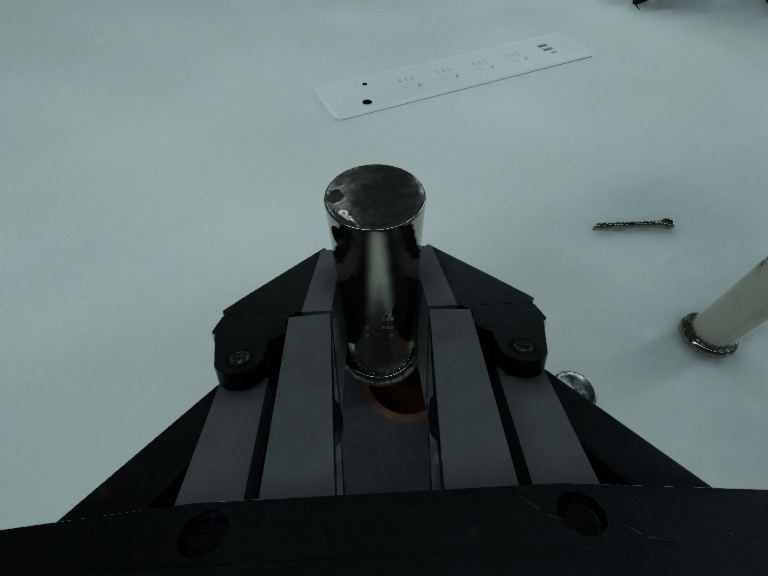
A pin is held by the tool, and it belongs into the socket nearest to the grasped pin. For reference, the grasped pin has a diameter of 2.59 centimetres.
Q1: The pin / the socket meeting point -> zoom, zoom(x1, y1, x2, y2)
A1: zoom(250, 130, 590, 470)
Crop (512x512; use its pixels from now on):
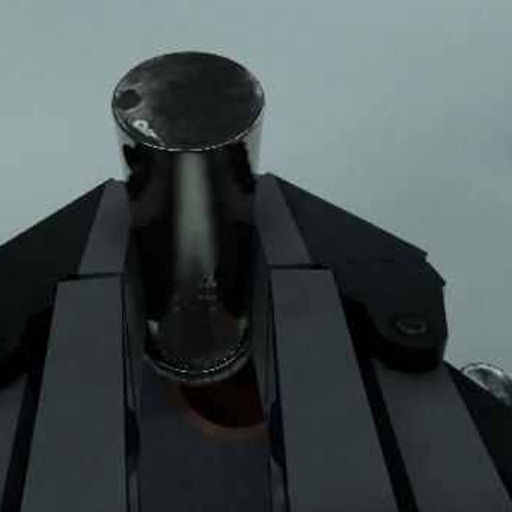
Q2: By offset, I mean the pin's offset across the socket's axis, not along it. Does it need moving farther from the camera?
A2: No.
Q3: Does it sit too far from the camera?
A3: Yes.
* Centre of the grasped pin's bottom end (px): (196, 332)
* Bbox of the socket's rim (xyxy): [177, 319, 293, 427]
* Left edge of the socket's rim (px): (177, 368)
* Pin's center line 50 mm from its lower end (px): (190, 174)
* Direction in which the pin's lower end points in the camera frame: [0.01, 0.60, 0.80]
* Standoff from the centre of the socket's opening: 14.7 mm
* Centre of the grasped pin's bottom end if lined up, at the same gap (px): (237, 341)
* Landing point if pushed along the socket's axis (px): (197, 361)
